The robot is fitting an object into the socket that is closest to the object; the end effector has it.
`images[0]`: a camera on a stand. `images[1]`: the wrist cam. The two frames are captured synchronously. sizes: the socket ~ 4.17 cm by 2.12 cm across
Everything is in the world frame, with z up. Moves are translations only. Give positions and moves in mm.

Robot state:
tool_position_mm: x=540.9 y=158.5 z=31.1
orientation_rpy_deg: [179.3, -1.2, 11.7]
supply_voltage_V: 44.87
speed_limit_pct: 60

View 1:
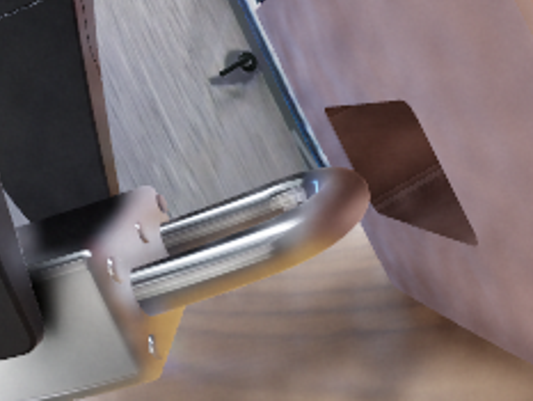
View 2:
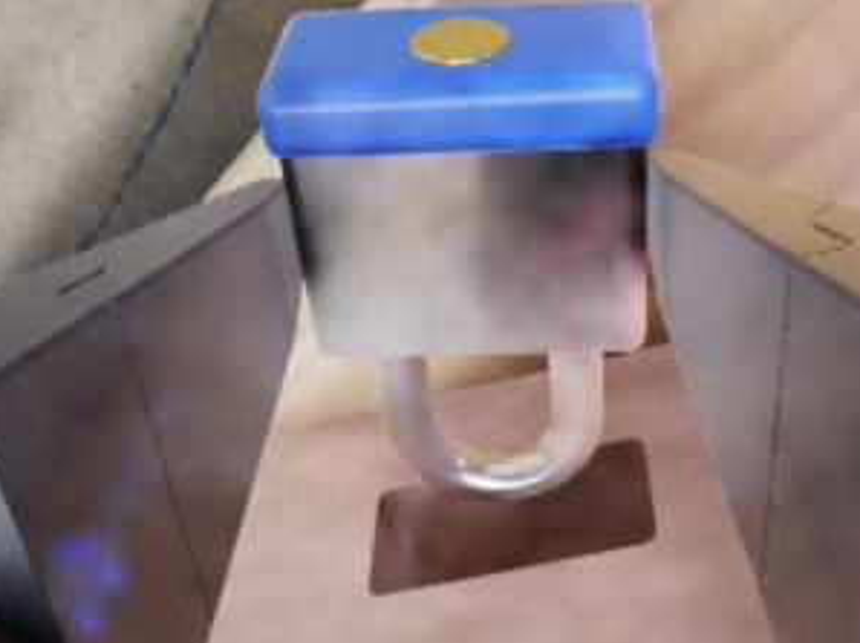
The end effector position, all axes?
x=540.9 y=158.5 z=31.1
